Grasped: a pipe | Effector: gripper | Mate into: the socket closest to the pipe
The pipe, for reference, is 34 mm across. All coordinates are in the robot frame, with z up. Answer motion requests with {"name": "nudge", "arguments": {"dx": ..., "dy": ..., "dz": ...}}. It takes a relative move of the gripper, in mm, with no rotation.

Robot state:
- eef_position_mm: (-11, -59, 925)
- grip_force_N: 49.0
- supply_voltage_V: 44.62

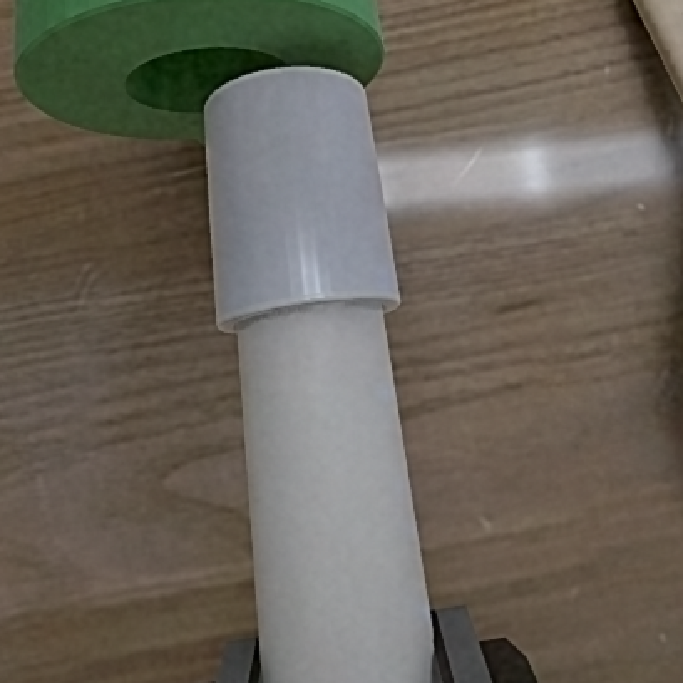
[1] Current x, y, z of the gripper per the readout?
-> (-11, -59, 925)
